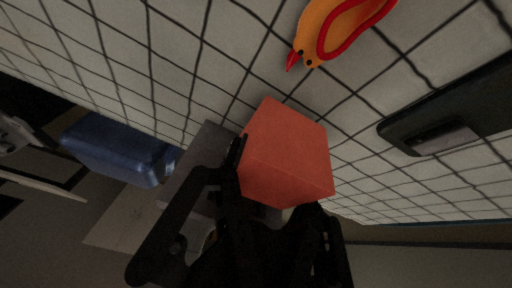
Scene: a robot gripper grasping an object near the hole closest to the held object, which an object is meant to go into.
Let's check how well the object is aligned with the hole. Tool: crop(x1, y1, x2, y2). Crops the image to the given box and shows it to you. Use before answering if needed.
crop(150, 100, 320, 270)
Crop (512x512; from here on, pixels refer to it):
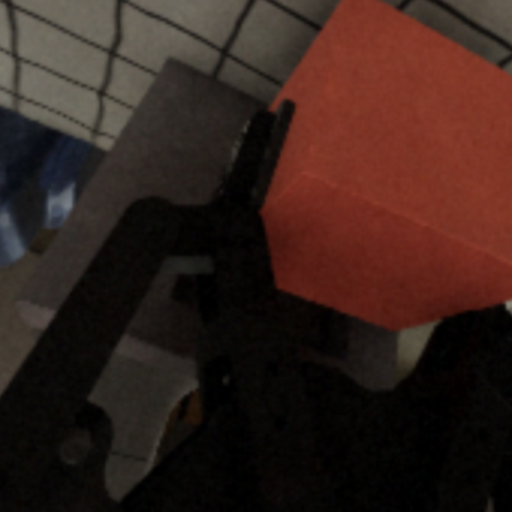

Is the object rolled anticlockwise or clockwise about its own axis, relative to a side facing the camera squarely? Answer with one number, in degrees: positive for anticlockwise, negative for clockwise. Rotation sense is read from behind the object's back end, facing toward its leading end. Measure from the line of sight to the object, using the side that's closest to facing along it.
34

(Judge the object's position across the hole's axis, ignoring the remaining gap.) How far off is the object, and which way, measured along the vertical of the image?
4.2 mm toward the top

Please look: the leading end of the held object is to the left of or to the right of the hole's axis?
Right
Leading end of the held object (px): (327, 210)
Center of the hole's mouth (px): (287, 241)
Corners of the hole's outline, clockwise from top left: (236, 138), (372, 200), (345, 360), (169, 297)
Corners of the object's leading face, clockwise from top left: (269, 106), (407, 171), (394, 333), (212, 266)
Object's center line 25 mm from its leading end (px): (360, 183)
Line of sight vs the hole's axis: 28°
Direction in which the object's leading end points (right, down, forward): [-0.44, 0.50, 0.75]

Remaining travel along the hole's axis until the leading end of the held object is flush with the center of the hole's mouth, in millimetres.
Unclear at this size: probably 17 to 38 mm. A closer look would help.
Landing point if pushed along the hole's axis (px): (298, 233)
